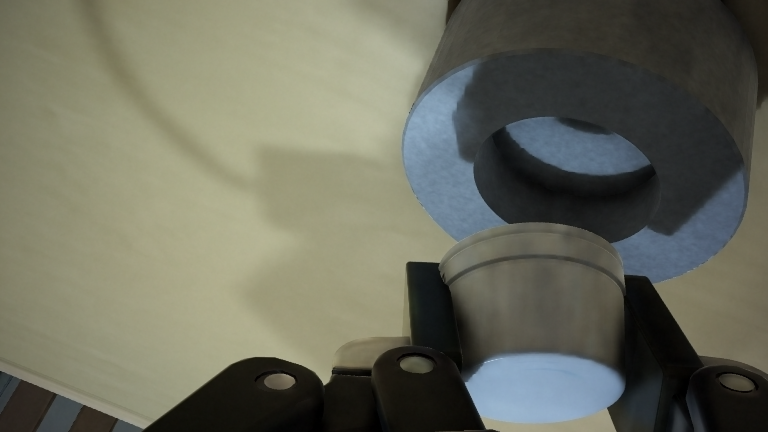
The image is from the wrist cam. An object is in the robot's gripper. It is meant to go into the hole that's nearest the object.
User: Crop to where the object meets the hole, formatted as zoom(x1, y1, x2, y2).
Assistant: zoom(370, 42, 760, 432)
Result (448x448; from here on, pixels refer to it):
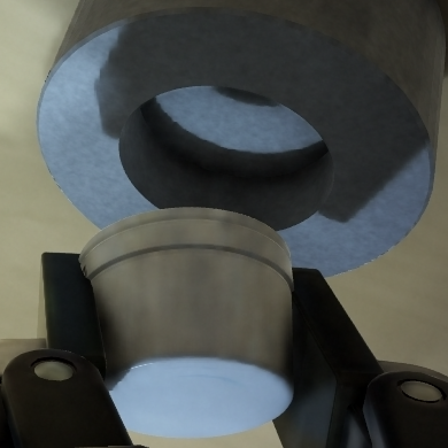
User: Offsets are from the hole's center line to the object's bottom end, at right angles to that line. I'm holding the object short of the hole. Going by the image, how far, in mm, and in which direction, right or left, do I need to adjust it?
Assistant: 2 mm, right
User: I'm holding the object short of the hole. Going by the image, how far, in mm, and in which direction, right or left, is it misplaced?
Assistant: 2 mm, left
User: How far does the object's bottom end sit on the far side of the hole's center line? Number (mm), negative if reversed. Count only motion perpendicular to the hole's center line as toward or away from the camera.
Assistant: 1
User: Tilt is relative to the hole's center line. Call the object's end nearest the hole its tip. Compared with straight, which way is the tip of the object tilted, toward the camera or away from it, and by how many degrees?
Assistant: Toward the camera, 4.6°
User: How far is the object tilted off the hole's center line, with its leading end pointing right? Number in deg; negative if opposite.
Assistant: -15.3
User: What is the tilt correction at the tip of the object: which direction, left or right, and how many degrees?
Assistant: Right, 15.3°
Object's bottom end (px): (182, 263)
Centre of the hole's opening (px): (223, 165)
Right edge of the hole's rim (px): (330, 192)
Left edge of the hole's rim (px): (119, 139)
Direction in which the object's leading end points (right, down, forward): [0.04, -0.83, 0.56]
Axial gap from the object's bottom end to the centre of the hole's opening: 21 mm
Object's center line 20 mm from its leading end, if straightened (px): (153, 370)
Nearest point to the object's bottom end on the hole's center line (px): (197, 264)
